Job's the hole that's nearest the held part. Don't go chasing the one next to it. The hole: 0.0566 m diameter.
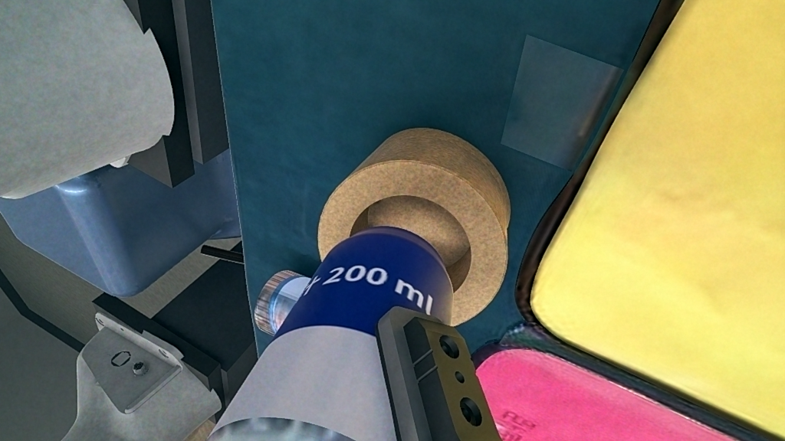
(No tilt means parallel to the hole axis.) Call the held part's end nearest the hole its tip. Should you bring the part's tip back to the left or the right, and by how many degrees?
The right, 2°
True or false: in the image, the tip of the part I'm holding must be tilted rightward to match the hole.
True
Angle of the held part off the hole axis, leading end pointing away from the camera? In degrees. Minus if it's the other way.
-2
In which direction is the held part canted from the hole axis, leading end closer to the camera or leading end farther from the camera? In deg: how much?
2° closer
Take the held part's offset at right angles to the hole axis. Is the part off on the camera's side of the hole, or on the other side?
the other side
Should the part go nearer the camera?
Yes
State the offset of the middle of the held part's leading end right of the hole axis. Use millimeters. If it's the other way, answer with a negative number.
-3
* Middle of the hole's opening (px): (408, 253)
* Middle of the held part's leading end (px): (390, 276)
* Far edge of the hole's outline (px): (388, 300)
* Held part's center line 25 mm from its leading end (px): (376, 313)
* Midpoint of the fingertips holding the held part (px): (350, 381)
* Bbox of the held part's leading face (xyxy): [335, 226, 447, 321]
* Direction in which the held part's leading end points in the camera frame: [0.20, -0.44, 0.87]
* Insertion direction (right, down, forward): [0.22, -0.40, 0.89]
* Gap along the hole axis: 14 mm
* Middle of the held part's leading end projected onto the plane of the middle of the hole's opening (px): (397, 260)
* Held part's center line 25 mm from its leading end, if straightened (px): (375, 310)
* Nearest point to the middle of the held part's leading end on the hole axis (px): (401, 269)
